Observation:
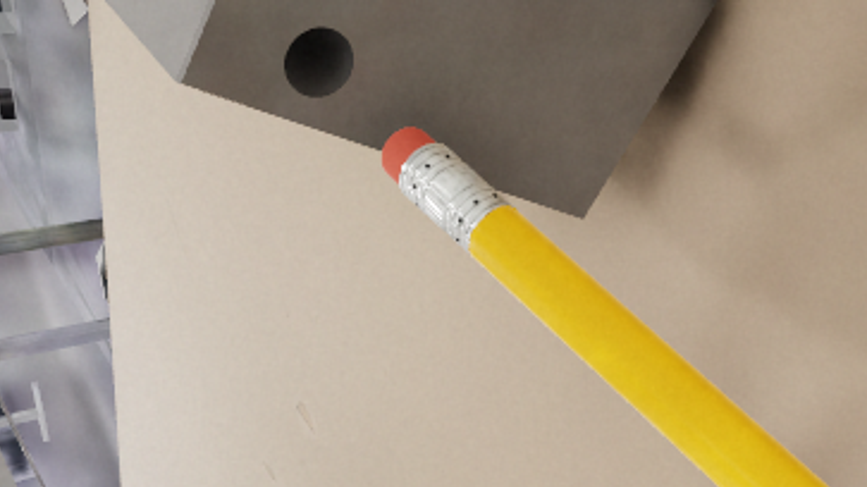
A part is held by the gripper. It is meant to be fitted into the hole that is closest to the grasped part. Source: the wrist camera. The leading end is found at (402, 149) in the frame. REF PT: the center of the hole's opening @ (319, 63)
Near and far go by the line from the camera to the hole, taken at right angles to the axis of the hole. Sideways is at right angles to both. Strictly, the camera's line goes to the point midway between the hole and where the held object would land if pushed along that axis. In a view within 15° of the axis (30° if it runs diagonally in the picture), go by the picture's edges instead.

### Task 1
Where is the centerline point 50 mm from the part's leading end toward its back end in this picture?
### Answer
(708, 429)
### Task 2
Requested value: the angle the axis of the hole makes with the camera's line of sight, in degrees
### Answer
36°
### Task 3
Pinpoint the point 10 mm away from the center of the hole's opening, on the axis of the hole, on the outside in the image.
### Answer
(363, 105)
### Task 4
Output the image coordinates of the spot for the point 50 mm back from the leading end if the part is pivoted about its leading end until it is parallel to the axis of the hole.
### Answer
(682, 426)
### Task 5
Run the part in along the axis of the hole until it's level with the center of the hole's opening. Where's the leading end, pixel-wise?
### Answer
(345, 93)
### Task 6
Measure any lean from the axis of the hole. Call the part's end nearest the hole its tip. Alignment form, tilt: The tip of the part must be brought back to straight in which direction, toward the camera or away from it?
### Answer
The tip must be brought back 7° away from the camera.
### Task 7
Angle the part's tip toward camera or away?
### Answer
away
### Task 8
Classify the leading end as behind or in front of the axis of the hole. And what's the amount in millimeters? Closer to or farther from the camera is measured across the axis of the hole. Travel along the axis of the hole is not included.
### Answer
Behind, 5.2 mm
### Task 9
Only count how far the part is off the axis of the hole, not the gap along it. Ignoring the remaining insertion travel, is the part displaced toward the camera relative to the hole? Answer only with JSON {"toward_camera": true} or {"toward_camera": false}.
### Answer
{"toward_camera": false}
